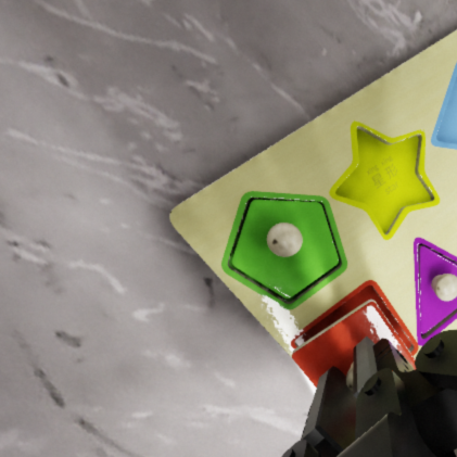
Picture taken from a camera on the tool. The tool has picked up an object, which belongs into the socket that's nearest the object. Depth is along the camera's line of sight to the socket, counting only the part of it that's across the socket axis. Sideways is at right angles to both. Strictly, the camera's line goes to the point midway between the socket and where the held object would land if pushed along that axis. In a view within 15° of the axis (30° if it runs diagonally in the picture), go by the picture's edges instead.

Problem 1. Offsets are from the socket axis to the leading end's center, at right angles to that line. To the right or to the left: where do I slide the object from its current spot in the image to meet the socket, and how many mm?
To the right, 3.3 mm
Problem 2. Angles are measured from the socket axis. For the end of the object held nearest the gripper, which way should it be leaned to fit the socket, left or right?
right
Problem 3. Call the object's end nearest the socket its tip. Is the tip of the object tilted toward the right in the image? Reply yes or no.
yes
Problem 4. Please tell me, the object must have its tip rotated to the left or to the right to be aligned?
To the left.
